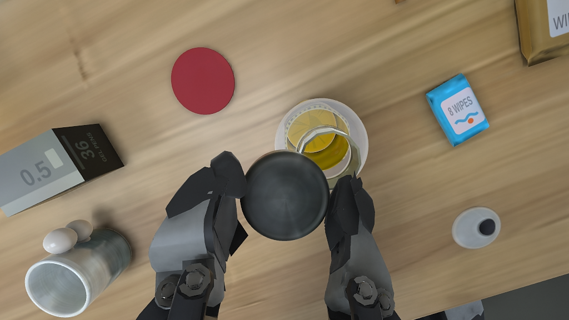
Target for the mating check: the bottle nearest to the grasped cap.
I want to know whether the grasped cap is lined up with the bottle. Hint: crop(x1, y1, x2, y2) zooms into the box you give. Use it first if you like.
crop(190, 50, 440, 300)
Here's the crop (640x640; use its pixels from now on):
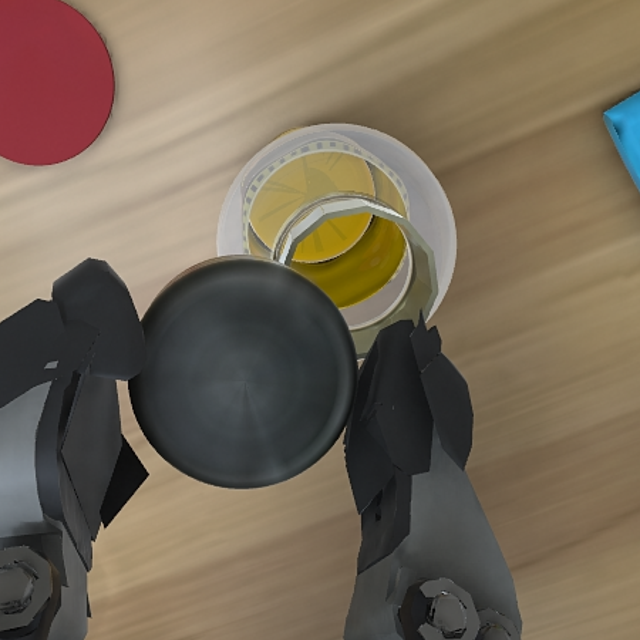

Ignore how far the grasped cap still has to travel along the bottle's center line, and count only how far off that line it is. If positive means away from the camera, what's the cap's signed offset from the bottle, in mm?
+6.5 mm

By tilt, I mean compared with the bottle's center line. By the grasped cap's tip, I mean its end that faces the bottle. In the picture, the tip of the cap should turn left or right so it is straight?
right

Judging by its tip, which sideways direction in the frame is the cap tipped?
Left

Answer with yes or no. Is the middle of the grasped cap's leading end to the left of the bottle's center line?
Yes

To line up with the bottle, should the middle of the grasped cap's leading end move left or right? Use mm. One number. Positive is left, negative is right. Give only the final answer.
-26.9

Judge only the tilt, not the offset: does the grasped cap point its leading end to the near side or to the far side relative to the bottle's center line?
Far side

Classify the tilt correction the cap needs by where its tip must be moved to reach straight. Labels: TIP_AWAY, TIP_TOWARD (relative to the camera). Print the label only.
TIP_TOWARD

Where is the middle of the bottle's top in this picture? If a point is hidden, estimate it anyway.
(358, 285)

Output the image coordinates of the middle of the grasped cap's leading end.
(239, 357)

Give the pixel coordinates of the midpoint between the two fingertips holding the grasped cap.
(248, 320)

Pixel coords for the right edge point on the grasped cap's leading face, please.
(341, 340)

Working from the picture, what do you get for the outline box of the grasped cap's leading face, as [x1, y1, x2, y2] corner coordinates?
[136, 254, 342, 457]

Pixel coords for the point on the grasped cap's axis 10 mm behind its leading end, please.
(242, 368)

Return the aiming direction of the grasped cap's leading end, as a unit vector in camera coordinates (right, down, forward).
[-0.05, -0.09, 1.00]

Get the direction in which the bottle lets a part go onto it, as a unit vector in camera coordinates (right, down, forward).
[0.05, -0.23, 0.97]

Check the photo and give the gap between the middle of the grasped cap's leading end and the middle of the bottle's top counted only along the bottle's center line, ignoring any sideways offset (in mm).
18.3

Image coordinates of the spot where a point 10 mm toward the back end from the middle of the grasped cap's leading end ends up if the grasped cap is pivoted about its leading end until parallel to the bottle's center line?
(236, 375)
